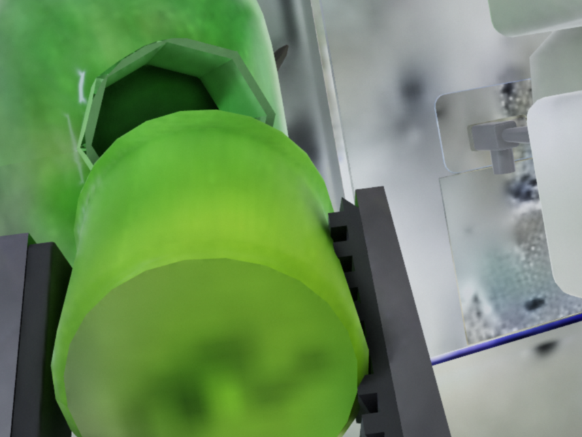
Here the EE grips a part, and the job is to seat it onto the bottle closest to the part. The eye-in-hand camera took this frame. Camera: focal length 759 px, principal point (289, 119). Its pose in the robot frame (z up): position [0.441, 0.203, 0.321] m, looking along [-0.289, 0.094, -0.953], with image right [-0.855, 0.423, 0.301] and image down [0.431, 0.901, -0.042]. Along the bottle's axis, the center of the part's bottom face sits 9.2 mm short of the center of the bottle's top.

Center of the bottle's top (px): (182, 129)
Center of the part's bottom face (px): (207, 227)
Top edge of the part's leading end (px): (205, 105)
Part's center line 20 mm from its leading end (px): (200, 303)
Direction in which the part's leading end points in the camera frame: [-0.06, -0.32, 0.95]
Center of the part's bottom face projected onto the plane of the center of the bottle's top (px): (195, 222)
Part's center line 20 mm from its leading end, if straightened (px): (240, 243)
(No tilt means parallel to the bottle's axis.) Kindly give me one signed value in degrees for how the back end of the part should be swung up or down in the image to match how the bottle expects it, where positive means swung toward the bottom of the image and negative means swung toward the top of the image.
-21°
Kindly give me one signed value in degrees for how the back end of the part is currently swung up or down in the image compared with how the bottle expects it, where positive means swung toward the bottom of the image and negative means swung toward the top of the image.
+21°
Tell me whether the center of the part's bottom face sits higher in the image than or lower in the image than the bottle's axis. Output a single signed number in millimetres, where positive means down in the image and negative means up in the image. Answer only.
14.6
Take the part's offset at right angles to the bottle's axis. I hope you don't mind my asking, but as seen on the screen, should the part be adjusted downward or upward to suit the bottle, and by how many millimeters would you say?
Upward, 14.6 mm
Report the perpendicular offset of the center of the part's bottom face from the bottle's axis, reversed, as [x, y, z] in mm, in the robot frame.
[-4.5, -14.0, 0.0]
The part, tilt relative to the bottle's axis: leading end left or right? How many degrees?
13 degrees right
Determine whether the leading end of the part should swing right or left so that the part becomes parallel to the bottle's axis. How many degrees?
13 degrees left
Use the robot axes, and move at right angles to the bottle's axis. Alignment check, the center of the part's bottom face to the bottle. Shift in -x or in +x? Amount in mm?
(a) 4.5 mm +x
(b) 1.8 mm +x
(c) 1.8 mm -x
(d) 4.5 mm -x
d
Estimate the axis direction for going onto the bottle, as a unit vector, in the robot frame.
[0.00, 0.00, -1.00]
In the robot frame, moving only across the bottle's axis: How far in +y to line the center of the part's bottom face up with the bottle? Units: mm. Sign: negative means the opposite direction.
-14.0
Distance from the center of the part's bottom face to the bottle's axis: 14.7 mm
